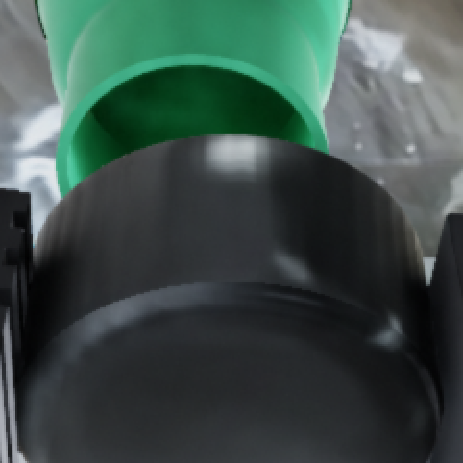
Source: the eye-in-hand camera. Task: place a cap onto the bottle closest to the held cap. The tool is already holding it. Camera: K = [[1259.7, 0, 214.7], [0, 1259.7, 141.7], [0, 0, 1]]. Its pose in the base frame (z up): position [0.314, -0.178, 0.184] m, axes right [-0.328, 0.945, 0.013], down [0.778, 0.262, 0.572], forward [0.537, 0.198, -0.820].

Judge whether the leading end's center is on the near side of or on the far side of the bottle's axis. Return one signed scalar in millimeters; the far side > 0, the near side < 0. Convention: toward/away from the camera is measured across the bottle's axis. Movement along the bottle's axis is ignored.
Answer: -0.1
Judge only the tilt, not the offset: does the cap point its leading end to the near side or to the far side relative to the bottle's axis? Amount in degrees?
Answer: 5 degrees to the near side
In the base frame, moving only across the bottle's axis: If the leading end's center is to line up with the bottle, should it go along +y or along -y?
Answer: -y
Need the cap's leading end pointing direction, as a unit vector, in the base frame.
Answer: [-0.09, -0.02, -1.00]
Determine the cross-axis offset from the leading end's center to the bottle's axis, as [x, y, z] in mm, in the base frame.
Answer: [1.1, -2.9, 0.0]
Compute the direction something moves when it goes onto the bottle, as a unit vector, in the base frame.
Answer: [0.00, 0.00, -1.00]
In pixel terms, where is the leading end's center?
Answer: (226, 282)
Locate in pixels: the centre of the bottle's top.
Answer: (193, 172)
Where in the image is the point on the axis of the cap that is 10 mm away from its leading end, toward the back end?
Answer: (227, 368)
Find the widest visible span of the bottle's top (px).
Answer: 276
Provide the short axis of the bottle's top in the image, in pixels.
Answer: 222
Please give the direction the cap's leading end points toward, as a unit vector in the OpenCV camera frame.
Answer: [0.00, -0.65, 0.76]
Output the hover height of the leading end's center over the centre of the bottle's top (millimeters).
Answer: 17.2
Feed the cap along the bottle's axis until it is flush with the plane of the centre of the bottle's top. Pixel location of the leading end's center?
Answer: (223, 170)
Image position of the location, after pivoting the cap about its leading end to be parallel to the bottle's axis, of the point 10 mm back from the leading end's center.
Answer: (229, 360)
